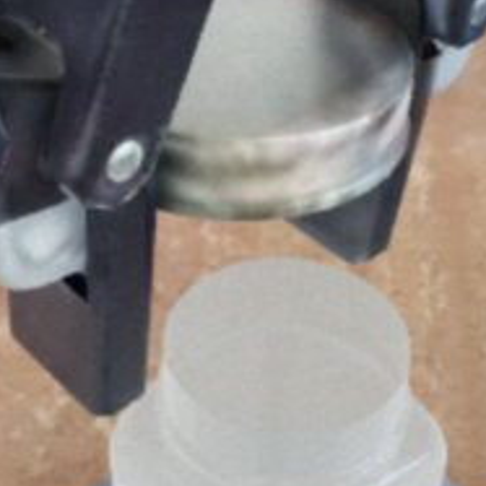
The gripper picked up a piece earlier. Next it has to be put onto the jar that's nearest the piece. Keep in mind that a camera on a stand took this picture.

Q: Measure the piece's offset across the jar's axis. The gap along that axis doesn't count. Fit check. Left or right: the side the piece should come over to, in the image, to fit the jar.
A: Right

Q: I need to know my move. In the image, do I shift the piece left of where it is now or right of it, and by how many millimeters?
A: Right of it, 8.8 mm

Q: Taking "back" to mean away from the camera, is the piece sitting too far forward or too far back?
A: too far back

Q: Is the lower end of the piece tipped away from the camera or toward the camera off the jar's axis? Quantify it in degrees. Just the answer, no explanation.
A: 1 deg toward
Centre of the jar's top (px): (287, 337)
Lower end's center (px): (234, 119)
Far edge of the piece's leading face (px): (242, 38)
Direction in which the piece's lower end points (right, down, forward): [-0.05, 0.75, 0.66]
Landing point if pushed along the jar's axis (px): (230, 302)
